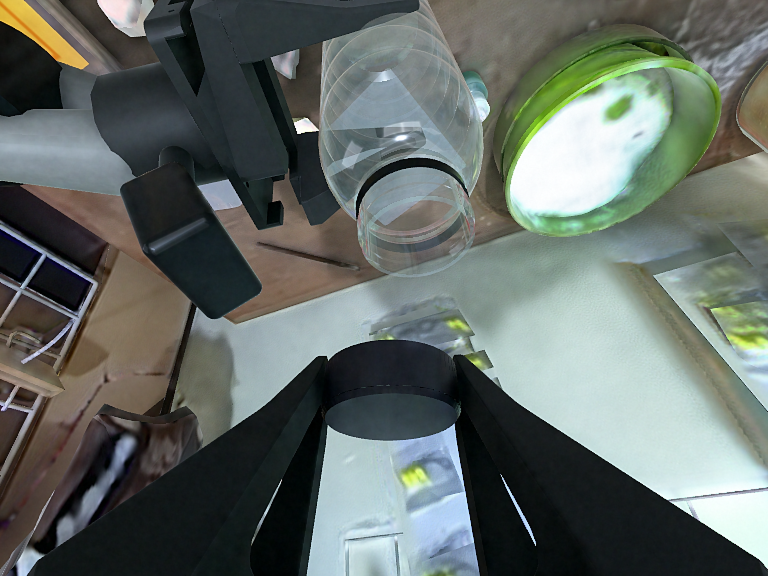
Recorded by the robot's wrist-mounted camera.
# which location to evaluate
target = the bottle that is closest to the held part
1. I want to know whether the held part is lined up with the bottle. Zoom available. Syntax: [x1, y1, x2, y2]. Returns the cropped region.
[270, 110, 610, 450]
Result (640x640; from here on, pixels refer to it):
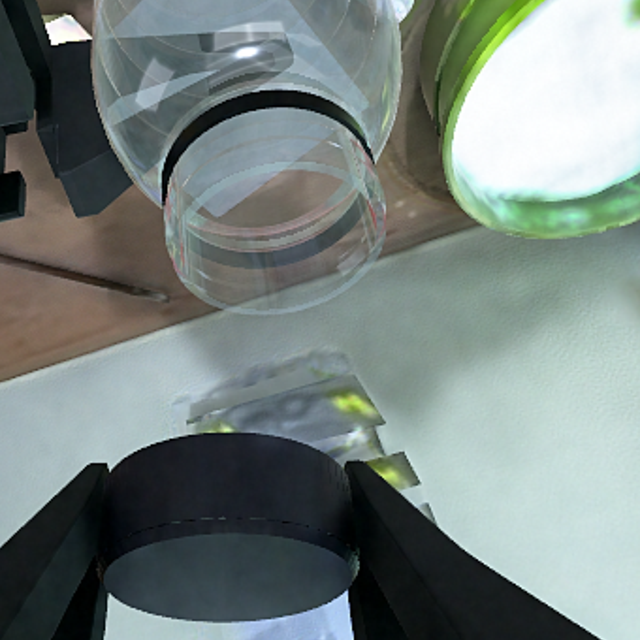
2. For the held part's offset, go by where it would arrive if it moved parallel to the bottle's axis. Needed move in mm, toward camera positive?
16.1 mm
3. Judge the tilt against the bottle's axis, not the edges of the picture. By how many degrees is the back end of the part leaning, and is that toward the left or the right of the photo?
3.7°, toward the left.
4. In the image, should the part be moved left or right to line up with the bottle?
Right
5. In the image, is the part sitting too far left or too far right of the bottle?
Left
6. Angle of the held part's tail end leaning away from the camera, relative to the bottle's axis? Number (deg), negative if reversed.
-2.5
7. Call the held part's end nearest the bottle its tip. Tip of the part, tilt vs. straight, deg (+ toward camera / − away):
-2.5°
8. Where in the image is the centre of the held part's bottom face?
[226, 495]
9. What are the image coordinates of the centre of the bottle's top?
[278, 247]
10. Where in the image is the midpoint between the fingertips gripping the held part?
[226, 490]
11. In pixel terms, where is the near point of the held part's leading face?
[210, 432]
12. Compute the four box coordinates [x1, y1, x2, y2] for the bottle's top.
[171, 162, 385, 315]
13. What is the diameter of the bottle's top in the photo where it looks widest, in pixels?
216
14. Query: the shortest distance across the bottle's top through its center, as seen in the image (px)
148
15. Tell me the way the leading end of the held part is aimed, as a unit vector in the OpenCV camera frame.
[-0.01, -0.78, 0.63]
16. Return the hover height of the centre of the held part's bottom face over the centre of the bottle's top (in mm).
36.2
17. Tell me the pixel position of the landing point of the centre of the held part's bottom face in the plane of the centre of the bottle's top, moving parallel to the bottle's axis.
[209, 317]
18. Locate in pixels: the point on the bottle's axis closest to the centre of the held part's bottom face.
[313, 435]
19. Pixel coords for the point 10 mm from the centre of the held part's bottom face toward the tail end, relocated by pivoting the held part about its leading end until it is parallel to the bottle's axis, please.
[232, 558]
